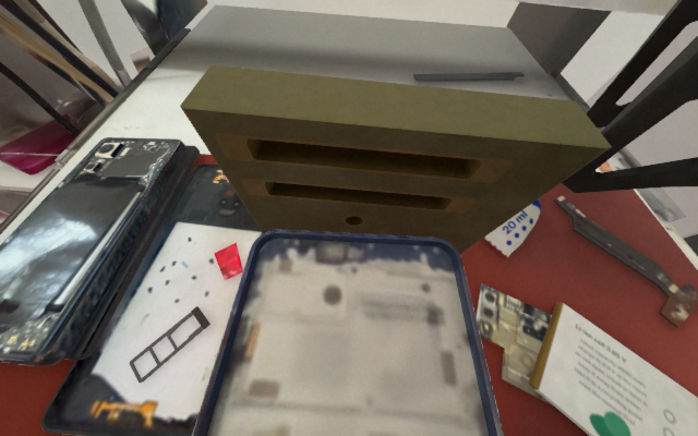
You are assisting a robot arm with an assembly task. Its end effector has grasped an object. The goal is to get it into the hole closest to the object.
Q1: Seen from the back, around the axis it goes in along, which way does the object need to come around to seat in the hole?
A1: Clockwise
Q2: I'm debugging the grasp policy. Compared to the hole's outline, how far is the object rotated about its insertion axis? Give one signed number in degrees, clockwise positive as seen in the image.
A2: -2.5°
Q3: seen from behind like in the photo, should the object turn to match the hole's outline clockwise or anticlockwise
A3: clockwise
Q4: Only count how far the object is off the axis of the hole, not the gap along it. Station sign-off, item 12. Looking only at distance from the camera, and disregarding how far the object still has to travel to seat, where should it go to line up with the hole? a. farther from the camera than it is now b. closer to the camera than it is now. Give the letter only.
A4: b
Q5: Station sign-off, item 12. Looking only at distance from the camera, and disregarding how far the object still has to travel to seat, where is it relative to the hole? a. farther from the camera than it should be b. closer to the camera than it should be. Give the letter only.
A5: a
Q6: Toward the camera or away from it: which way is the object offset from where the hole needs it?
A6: Away
